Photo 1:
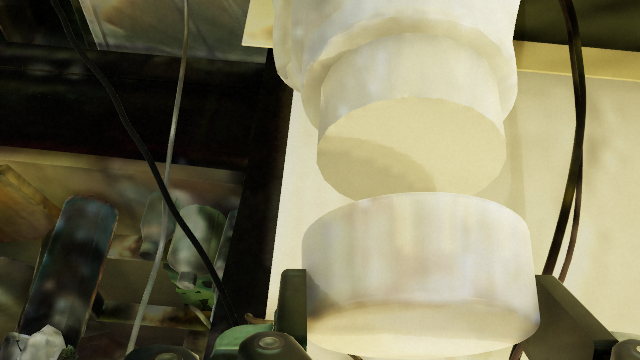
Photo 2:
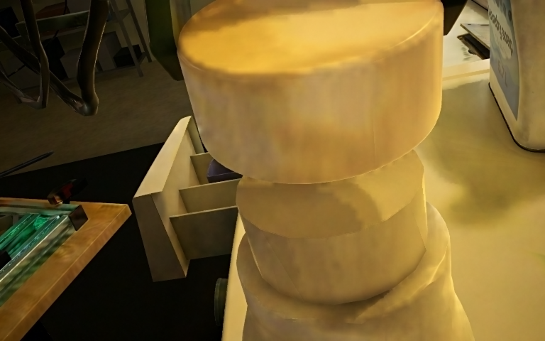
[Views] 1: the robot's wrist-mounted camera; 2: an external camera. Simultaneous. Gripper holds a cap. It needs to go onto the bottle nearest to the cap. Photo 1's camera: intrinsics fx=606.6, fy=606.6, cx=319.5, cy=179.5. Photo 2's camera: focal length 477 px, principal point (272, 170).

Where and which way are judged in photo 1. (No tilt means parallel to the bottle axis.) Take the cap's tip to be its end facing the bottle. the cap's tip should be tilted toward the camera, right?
no
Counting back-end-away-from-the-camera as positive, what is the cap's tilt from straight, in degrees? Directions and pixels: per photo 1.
7 degrees
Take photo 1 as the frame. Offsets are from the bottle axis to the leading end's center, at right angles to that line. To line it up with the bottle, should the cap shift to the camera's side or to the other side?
the camera's side
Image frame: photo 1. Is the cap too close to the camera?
No.
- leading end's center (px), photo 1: (412, 239)
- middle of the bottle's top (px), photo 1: (409, 161)
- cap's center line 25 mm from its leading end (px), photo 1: (418, 329)
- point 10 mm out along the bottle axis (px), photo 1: (410, 189)
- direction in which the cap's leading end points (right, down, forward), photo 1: [0.01, -0.88, 0.47]
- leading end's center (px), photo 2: (316, 109)
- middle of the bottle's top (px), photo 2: (326, 175)
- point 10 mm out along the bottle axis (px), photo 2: (320, 146)
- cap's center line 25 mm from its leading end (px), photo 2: (304, 17)
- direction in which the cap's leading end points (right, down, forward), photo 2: [0.17, 0.77, 0.62]
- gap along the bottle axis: 23.8 mm
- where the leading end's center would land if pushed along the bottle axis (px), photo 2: (330, 183)
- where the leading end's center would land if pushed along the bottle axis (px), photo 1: (409, 170)
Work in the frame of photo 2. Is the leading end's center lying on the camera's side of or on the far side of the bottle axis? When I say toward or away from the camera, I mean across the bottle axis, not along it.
camera's side
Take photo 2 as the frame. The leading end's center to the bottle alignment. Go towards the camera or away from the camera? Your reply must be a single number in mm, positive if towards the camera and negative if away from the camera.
-4.7
